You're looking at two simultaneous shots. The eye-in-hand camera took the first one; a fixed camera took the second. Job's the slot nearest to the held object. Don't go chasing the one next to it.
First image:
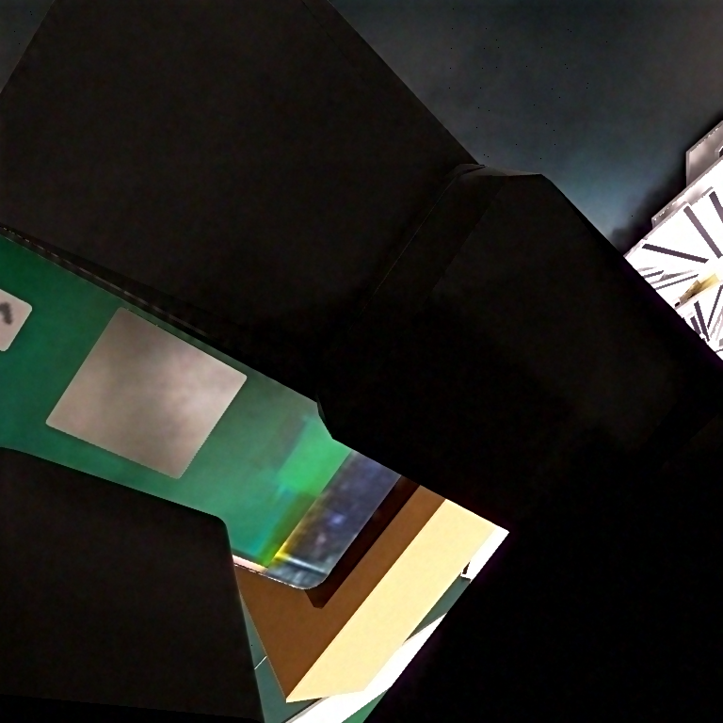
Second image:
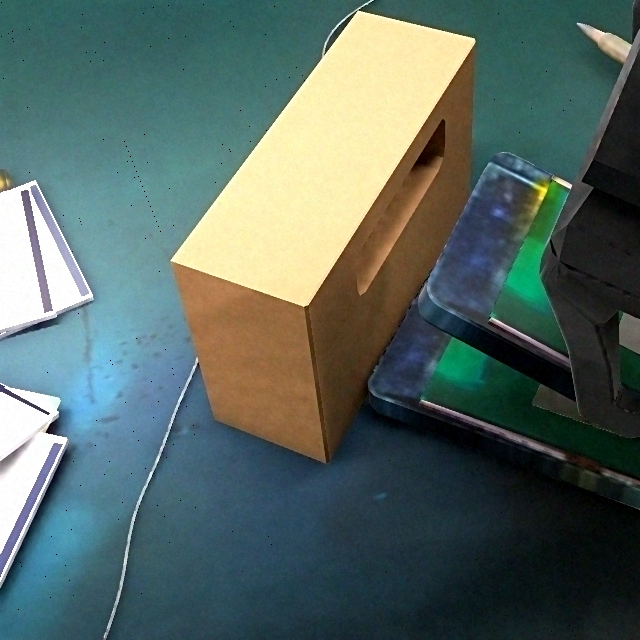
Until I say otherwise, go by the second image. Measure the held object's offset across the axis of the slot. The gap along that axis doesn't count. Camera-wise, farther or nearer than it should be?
Nearer
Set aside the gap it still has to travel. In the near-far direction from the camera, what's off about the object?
It's too near the camera.
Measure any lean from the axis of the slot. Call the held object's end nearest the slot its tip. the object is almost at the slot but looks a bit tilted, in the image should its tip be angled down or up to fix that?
its tip should be angled down.
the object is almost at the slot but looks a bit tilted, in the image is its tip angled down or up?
its tip is angled up.
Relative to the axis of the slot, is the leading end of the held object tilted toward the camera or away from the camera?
toward
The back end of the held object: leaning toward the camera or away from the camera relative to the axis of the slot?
away
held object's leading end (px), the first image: (371, 497)
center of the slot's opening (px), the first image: (362, 516)
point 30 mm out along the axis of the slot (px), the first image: (295, 497)
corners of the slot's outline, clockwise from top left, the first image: (404, 424), (440, 459), (317, 614), (292, 567)
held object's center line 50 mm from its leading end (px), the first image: (197, 410)
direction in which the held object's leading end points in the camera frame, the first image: [0.76, 0.50, 0.42]
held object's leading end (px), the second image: (454, 227)
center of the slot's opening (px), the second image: (403, 205)
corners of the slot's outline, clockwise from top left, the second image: (445, 113), (444, 160), (358, 303), (355, 258)
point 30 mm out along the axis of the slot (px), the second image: (504, 236)
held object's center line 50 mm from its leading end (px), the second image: (626, 318)
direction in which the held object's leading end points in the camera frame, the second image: [-0.88, -0.47, 0.04]
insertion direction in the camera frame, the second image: [-0.89, -0.31, 0.33]
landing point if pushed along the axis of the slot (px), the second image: (381, 205)
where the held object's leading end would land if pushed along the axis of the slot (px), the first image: (413, 511)
